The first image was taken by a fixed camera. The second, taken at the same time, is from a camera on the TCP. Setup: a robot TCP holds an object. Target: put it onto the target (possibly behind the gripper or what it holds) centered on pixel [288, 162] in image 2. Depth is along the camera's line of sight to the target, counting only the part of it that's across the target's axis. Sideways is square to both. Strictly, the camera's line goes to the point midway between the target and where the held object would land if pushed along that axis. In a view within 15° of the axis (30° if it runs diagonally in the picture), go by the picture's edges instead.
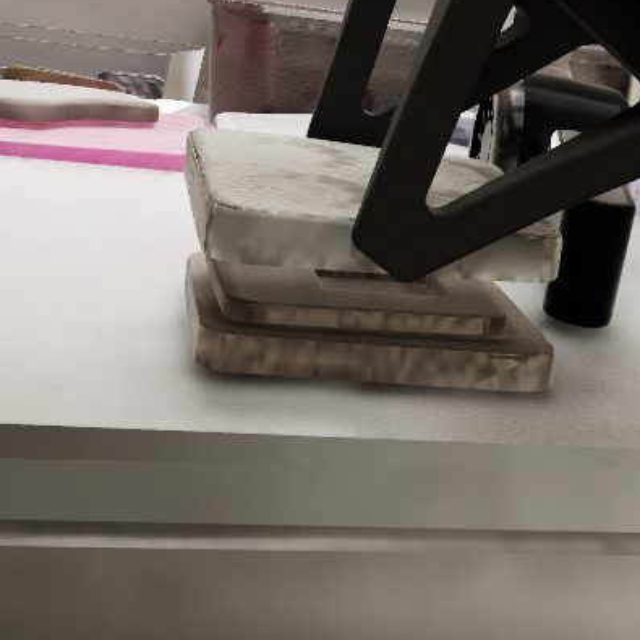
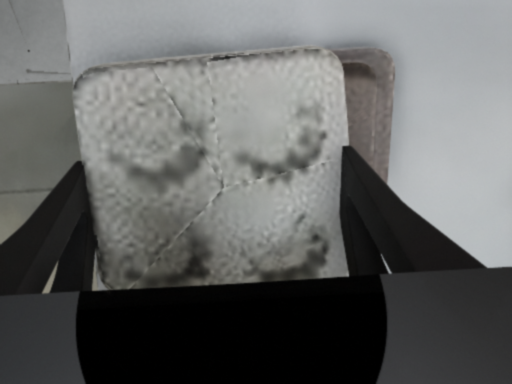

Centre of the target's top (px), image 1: (351, 273)
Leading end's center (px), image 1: (371, 220)
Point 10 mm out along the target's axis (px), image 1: (356, 233)
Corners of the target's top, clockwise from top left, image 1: (208, 234), (459, 255), (516, 317), (212, 297)
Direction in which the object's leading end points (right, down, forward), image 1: [-0.15, 0.96, 0.25]
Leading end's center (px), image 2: (219, 180)
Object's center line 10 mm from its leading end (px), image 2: (219, 190)
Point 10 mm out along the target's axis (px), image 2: (294, 170)
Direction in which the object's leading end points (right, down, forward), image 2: [-0.07, -0.32, 0.95]
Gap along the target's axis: 18.3 mm
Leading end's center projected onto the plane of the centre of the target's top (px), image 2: (214, 164)
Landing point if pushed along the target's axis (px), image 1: (361, 300)

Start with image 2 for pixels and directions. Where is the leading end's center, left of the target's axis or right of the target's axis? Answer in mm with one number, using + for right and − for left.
-23.2

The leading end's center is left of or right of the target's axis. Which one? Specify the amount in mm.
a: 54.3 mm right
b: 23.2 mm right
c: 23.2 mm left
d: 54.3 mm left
c

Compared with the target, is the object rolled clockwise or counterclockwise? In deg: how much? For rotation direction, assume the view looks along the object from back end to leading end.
Counterclockwise, 3.7 degrees

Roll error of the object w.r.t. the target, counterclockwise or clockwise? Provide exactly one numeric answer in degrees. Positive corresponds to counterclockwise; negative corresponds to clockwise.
3.7

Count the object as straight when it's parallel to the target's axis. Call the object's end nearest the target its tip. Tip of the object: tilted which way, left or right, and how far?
3.8° to the right

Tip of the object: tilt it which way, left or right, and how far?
3.8° to the left

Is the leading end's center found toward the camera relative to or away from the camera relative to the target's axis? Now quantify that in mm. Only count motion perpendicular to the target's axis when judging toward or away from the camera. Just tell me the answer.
Toward, 11.9 mm

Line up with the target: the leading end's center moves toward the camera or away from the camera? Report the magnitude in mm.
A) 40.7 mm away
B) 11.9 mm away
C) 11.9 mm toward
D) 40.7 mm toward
B

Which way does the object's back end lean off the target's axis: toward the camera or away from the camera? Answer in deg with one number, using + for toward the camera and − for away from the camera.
2.2

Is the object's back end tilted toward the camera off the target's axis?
Yes
